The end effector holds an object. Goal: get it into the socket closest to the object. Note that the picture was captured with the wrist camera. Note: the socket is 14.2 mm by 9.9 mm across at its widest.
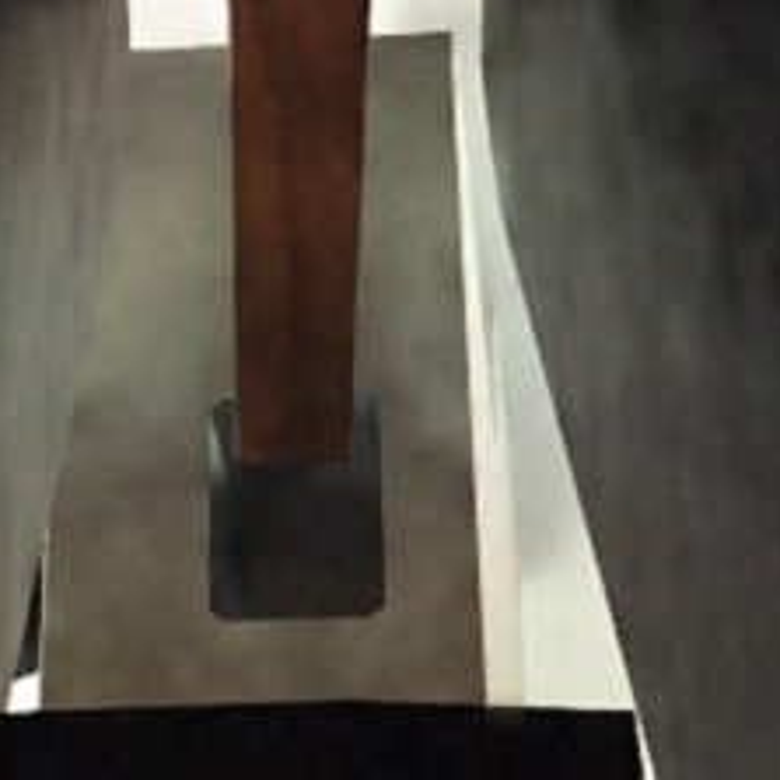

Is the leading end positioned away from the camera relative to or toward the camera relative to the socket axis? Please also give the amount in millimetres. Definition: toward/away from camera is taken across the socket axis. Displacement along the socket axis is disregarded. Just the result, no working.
toward, 4.1 mm
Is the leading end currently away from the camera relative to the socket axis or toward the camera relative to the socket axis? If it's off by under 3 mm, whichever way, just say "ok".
toward
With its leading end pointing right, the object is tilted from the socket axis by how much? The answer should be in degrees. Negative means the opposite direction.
-7
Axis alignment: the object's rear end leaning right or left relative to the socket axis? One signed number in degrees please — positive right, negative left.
7
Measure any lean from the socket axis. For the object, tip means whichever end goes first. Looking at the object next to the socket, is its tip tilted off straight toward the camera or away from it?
Its tip is tilted off toward the camera.
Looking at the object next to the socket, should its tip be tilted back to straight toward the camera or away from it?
Its tip should be tilted back away from the camera.
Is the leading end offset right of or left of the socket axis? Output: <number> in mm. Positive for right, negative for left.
0.8
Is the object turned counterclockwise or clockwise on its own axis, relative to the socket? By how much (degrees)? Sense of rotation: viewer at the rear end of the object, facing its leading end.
counterclockwise, 1°
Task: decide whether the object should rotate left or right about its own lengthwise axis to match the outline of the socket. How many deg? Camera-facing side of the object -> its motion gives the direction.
left, 1°
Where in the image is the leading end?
[292, 423]
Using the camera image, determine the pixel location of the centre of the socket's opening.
[295, 505]
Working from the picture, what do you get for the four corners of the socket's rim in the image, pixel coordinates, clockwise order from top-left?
[210, 400], [378, 392], [385, 616], [209, 622]
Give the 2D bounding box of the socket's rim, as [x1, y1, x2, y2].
[209, 392, 385, 622]
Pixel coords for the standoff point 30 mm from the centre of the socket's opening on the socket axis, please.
[236, 226]
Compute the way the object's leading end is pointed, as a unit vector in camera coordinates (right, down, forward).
[0.06, 0.69, 0.72]
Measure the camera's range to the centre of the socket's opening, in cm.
17.8 cm
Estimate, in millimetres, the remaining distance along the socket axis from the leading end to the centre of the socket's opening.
16.6 mm
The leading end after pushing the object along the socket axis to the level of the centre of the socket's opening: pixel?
[321, 565]
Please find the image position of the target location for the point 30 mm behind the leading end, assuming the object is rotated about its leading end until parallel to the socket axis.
[226, 100]
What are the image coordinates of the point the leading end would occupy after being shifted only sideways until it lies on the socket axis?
[264, 360]
